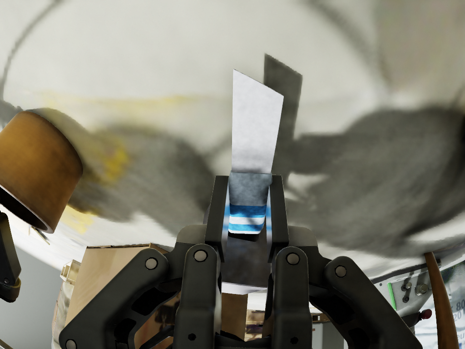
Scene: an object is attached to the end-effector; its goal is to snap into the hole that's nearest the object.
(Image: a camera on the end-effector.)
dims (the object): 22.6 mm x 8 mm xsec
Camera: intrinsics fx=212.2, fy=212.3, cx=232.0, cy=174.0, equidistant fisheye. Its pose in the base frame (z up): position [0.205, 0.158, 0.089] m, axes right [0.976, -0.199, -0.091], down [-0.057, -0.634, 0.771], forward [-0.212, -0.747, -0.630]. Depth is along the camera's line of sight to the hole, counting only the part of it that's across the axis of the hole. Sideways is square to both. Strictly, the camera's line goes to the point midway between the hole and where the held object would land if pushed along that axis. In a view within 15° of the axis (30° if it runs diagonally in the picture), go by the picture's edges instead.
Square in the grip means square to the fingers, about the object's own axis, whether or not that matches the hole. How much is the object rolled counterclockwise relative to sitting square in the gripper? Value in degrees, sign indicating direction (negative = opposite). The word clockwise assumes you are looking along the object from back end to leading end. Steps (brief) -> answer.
Across its leading end, its midline runs from [229, 230] to [259, 231]
Square in the fingers, that would run from [229, 229] to [259, 231]
So it's rolled about 1° counterclockwise
So: 1
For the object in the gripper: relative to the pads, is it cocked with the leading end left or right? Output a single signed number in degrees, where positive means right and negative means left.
-3
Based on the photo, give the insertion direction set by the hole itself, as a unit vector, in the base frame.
[-0.53, -0.85, 0.00]
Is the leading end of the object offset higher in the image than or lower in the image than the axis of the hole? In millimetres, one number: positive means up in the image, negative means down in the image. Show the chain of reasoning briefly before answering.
Leading end at [244, 230], hole at [242, 233]
Gap along the axis ≈ 3.7 mm
Pushed straight in, it lands at [242, 232]
Its miss has a component of 0.7 px up in the image
Scale that way ≈ 1.5 px/mm
Offset = 0.7 / 1.5 = 0.5 mm
So: 0.5
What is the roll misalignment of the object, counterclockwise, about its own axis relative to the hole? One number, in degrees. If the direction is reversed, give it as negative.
1
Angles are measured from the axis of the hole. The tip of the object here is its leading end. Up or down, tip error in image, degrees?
Down 19°
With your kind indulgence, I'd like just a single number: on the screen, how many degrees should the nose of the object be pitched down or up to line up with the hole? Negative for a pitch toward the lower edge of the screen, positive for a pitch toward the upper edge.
+19°
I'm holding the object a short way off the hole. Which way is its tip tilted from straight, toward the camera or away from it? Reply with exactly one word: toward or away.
away
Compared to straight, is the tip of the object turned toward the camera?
No
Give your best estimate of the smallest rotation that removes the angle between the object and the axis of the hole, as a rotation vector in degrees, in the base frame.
[5, -3, -20]
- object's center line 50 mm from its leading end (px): [250, 176]
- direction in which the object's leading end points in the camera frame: [-0.01, 0.71, 0.71]
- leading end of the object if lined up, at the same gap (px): [245, 231]
